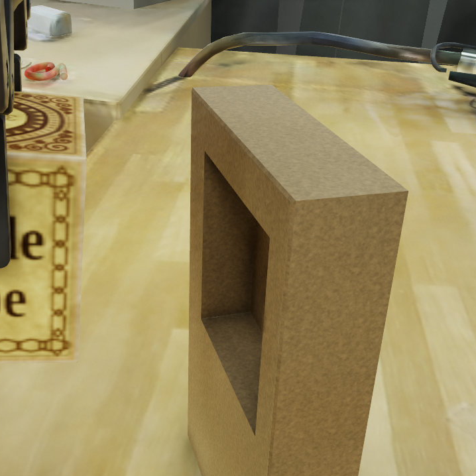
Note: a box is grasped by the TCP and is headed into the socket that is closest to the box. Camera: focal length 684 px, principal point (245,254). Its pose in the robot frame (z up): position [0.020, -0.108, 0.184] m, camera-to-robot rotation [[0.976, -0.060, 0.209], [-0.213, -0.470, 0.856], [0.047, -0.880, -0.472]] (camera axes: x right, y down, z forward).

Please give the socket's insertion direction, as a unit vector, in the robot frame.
[1.00, 0.10, 0.00]
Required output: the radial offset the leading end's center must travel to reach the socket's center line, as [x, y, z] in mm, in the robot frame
[2.1, -21.7, -14.9]
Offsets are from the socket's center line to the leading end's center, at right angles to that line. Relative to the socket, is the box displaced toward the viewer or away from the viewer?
Away from the viewer
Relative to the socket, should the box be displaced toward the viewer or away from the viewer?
Toward the viewer
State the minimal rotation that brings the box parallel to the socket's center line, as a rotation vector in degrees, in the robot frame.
[1, -6, 5]
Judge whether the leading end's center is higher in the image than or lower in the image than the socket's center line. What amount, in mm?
24 mm higher
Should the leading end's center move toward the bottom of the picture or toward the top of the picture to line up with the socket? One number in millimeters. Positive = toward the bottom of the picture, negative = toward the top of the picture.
24
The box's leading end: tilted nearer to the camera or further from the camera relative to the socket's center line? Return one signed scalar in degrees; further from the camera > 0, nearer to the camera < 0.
-2
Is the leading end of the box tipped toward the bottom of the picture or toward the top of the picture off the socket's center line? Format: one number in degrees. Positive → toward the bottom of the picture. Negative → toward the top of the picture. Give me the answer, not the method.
8
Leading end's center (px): (80,222)
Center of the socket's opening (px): (228,286)
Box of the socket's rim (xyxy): [200, 150, 269, 436]
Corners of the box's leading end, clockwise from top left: (83,96), (86,158), (78,363), (76,266)
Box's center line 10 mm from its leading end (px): (45,220)
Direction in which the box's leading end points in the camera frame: [0.97, 0.03, 0.26]
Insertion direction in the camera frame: [0.95, -0.11, 0.29]
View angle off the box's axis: 89°
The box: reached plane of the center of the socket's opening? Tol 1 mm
No
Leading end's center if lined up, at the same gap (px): (92,303)
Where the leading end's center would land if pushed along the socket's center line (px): (210,210)
